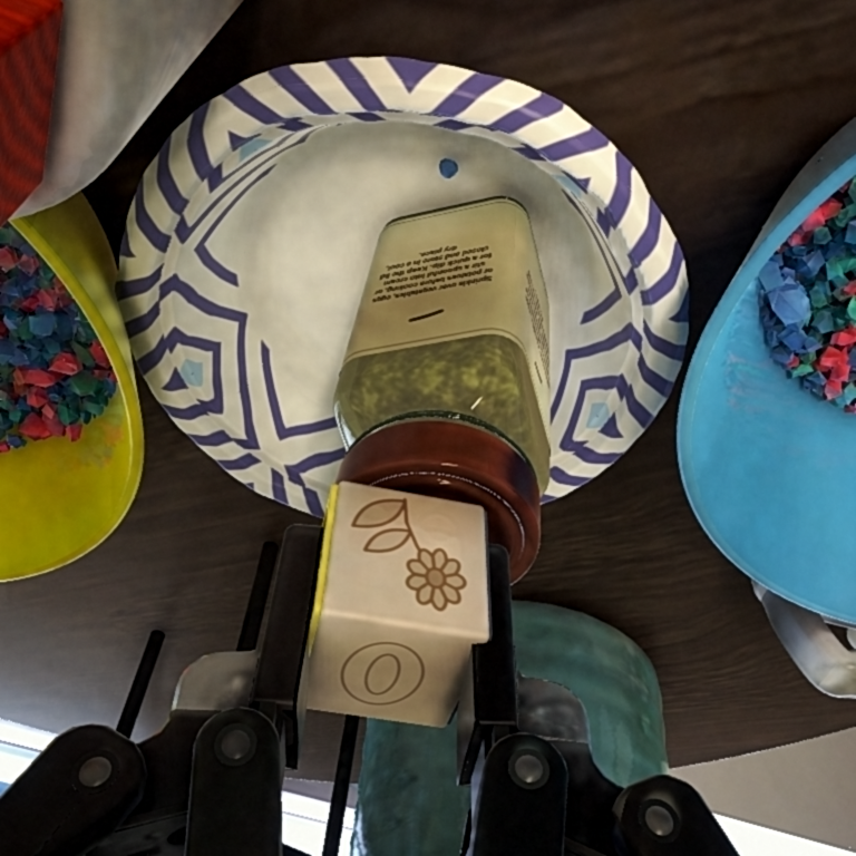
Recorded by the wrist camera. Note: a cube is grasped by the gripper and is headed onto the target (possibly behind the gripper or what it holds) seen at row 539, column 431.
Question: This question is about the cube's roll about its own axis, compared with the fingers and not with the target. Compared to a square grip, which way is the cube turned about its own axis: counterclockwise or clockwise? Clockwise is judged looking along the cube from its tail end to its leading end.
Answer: Clockwise

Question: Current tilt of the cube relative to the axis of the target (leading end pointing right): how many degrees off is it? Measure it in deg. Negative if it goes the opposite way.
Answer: -4

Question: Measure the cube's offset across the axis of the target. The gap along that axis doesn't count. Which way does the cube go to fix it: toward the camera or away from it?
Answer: Away from the camera, 3 mm.

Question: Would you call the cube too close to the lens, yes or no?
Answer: Yes

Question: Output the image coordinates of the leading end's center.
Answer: x=394, y=542

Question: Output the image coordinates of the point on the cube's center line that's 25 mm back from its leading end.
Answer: x=387, y=650

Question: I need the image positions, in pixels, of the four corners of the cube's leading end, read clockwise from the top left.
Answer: x=333, y=476, x=487, y=504, x=447, y=599, x=309, y=576

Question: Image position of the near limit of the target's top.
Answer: x=443, y=463

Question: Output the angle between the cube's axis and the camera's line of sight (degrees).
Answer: 49°

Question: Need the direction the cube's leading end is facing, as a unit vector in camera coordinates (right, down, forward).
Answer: [0.02, -0.66, 0.75]

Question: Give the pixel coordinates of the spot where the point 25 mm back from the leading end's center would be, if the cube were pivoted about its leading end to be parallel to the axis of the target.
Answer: x=377, y=651

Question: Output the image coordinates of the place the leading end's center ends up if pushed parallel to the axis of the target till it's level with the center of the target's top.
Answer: x=397, y=525
